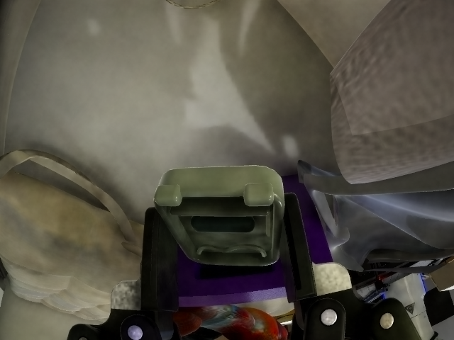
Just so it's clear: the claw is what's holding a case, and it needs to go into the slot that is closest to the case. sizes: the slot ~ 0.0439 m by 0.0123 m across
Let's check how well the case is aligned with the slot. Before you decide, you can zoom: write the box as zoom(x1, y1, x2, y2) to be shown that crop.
zoom(170, 150, 340, 320)
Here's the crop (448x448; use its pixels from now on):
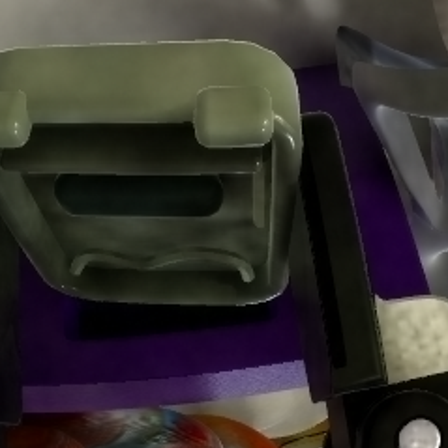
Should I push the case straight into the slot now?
Not yet. Tilt the case's back end 3 deg closer to the camera, pivoting on its leading end. Roll it 9 deg counterclockwise, as seen from its back end. Shift the case 2 mm left. Then slide it straight in.
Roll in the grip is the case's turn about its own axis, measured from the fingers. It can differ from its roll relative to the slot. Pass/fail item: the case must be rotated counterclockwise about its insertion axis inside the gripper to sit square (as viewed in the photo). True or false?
True
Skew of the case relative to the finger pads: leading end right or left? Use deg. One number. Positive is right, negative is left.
2
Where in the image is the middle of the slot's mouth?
(168, 305)
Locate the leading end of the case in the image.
(171, 280)
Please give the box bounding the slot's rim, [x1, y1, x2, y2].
[64, 264, 279, 341]
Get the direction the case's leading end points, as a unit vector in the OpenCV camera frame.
[0.13, 0.71, 0.69]
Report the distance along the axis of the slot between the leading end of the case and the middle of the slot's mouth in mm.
14 mm
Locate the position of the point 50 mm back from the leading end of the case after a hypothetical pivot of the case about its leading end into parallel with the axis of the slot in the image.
(137, 121)
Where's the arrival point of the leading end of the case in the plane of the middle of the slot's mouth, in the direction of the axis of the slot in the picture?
(176, 305)
